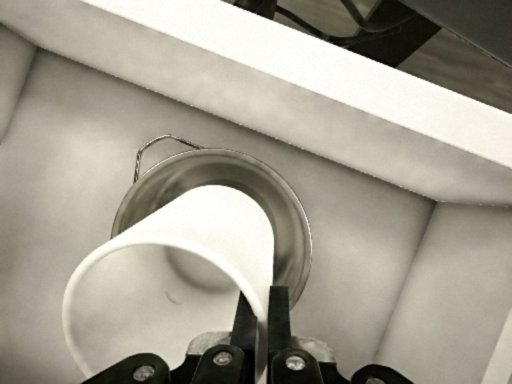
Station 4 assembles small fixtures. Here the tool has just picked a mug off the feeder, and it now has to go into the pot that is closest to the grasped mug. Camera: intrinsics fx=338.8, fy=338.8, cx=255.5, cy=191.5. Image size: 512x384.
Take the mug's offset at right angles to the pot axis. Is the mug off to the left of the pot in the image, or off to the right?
It's off to the right.
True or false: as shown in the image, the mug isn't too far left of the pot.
True
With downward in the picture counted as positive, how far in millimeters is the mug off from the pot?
-7.1 mm
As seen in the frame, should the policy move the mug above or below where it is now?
Below
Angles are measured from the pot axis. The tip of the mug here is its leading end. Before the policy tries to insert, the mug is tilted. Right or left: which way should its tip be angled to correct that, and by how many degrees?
Left, 6 degrees
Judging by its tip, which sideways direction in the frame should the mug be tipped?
Left
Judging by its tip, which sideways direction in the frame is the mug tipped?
Right
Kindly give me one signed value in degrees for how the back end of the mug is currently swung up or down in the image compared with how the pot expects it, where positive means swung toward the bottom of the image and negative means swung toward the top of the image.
+13°
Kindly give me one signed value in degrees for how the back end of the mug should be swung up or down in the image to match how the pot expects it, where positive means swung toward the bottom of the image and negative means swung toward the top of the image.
-13°
